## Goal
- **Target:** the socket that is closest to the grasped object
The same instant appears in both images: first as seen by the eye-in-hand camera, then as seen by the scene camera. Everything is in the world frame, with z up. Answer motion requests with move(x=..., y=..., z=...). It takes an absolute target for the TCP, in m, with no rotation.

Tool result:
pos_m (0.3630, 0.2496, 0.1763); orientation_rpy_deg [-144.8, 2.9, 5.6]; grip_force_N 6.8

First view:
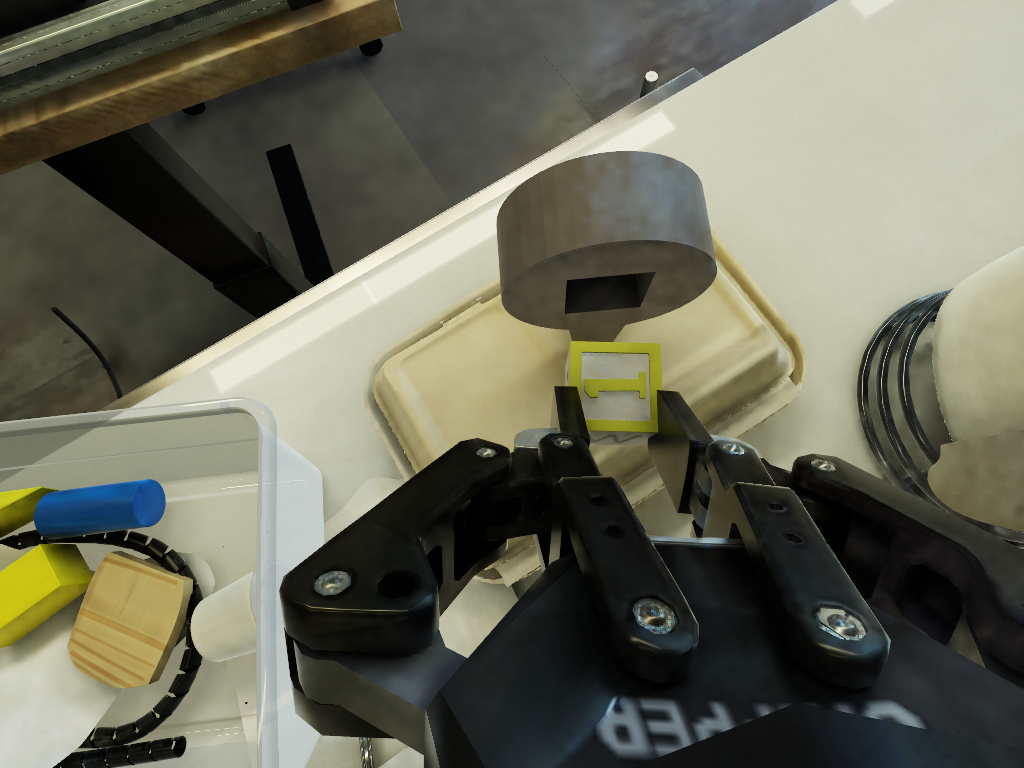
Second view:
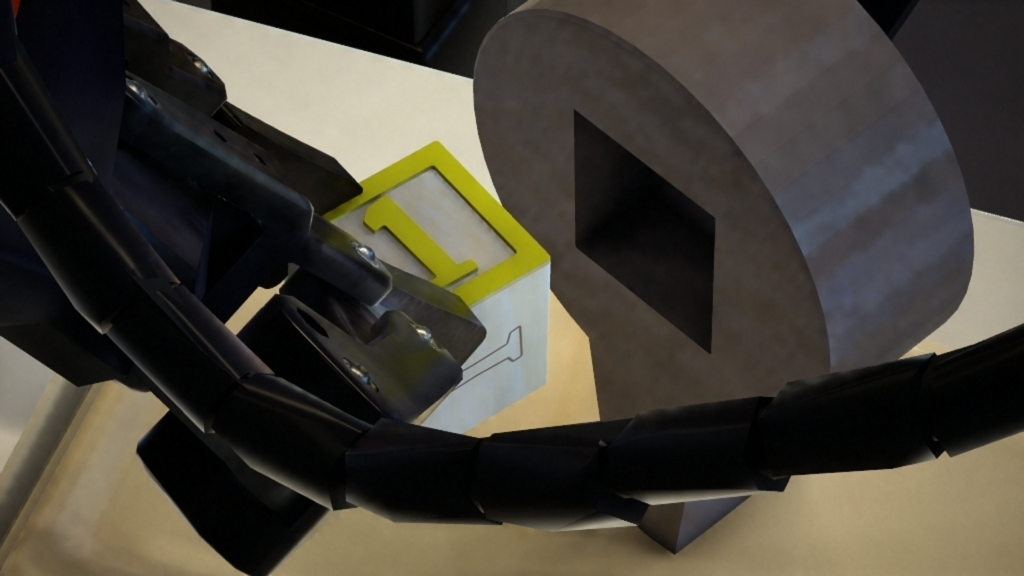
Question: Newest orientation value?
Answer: [-144.8, 2.9, 5.6]
